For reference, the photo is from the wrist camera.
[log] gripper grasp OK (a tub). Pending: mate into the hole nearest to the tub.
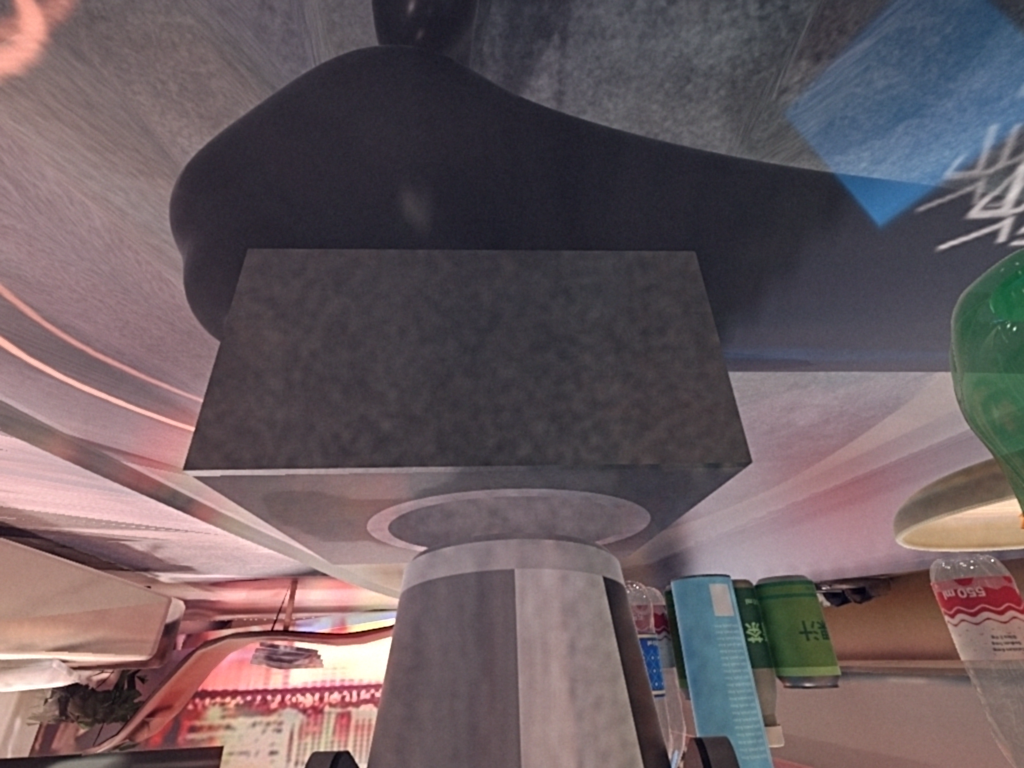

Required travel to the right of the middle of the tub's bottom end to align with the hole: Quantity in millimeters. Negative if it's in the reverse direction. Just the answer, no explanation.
0
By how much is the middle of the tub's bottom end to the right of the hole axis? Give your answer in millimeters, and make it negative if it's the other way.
0
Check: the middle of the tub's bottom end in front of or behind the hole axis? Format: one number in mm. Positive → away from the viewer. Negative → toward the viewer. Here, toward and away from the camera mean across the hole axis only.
+1
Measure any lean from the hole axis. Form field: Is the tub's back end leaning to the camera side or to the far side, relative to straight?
The back end leans 6° to the camera side.
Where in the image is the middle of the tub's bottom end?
(512, 565)
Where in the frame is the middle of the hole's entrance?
(509, 530)
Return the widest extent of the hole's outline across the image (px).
241
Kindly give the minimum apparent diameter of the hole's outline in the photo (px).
56
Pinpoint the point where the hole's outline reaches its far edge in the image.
(510, 552)
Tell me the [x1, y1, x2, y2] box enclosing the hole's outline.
[388, 496, 629, 552]
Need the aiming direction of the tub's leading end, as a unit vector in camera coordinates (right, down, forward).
[-0.03, -0.82, 0.57]
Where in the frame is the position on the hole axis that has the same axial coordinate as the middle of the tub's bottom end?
(510, 565)
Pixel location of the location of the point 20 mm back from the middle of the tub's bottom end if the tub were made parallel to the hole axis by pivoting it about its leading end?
(514, 658)
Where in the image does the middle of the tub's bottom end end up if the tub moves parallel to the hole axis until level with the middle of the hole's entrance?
(511, 530)
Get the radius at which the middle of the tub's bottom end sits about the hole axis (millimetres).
1
